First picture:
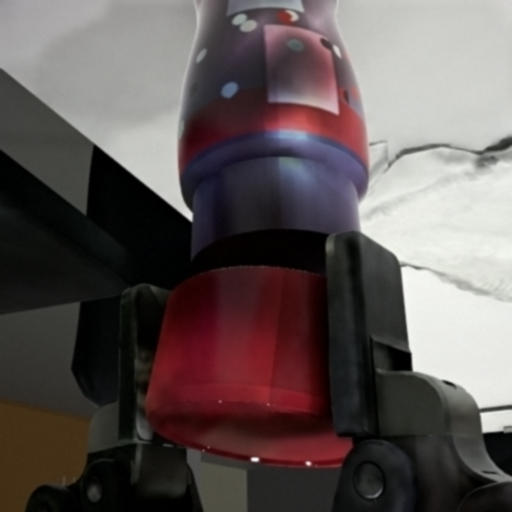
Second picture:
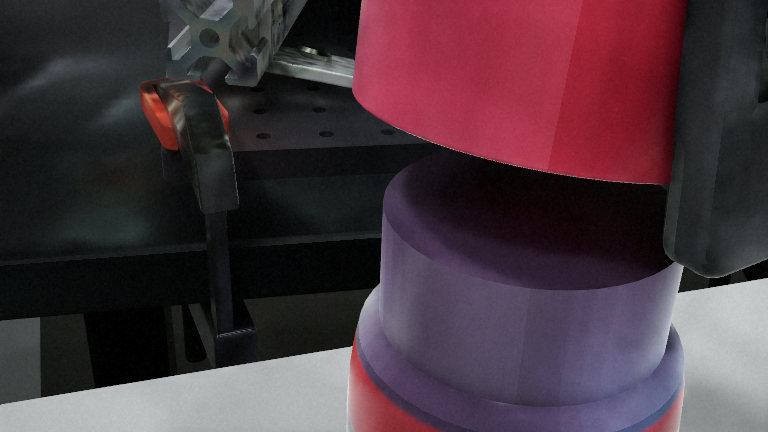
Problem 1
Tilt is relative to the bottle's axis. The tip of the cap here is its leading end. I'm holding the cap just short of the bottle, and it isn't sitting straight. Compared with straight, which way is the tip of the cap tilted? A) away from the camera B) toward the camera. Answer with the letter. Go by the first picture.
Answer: A

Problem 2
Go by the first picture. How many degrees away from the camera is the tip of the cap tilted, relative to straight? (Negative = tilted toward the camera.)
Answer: 5°

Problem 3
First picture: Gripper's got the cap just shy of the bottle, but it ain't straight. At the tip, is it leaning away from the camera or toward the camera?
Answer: Away

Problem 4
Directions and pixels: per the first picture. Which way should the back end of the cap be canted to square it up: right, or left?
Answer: It should be canted right.

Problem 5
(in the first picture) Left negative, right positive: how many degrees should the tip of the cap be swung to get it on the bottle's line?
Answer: -9°

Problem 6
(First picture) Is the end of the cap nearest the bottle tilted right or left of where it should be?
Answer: right

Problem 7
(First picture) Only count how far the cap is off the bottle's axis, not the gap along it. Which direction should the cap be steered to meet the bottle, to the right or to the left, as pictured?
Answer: It should be steered to the right.

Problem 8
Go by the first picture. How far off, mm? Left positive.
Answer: 1.1 mm

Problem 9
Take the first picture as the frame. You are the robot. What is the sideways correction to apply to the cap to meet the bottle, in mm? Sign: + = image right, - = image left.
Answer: +1.1 mm
